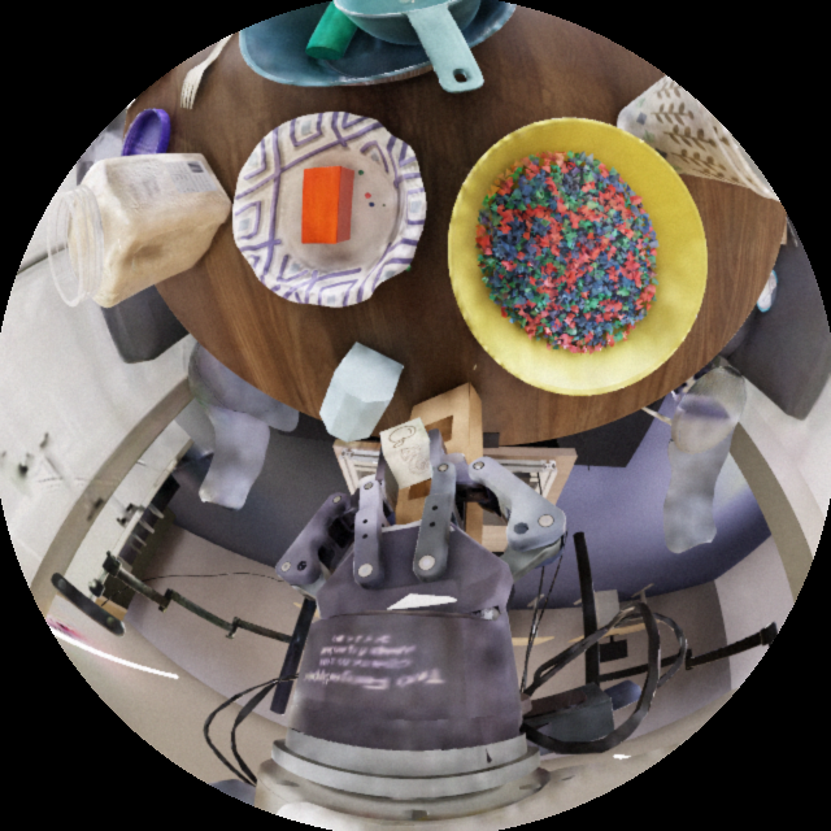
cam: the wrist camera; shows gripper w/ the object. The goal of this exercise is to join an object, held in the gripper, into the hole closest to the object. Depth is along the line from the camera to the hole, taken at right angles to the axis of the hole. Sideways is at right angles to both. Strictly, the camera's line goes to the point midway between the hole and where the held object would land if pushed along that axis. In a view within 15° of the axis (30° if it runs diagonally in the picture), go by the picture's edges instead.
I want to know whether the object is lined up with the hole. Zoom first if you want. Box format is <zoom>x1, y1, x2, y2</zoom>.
<zoom>350, 400, 480, 530</zoom>
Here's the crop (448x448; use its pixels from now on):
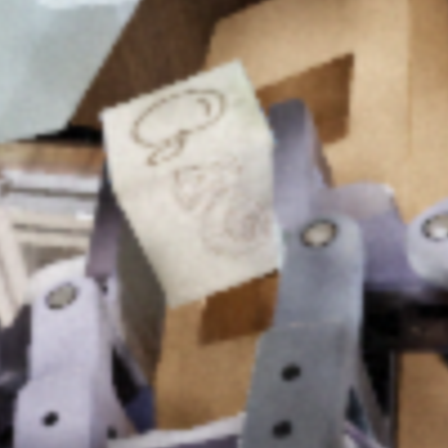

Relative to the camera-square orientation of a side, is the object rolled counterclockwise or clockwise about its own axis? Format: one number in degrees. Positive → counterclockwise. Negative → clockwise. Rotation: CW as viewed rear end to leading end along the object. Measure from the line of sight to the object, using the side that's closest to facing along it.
-3.8

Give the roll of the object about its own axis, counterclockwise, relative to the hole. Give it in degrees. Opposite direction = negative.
22.9

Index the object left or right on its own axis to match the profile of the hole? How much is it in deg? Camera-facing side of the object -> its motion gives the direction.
Left, 22.9°

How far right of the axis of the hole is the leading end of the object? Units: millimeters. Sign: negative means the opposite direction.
-1.5

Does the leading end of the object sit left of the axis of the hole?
Yes

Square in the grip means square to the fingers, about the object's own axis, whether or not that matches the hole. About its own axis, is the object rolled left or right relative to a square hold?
Right

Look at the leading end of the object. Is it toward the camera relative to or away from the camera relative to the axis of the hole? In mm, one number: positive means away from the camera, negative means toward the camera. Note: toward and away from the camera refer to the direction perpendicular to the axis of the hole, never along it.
1.9

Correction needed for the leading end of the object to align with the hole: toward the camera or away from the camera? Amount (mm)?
Toward, 1.9 mm

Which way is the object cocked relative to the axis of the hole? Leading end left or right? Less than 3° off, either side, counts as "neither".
Left

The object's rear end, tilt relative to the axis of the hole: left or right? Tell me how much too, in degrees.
Right, 14.6°
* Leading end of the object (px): (229, 238)
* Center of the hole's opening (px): (269, 271)
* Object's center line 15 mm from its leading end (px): (205, 181)
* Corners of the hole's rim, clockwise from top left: (218, 234), (341, 194), (329, 314), (194, 348)
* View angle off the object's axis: 52.5°
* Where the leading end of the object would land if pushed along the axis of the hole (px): (260, 272)
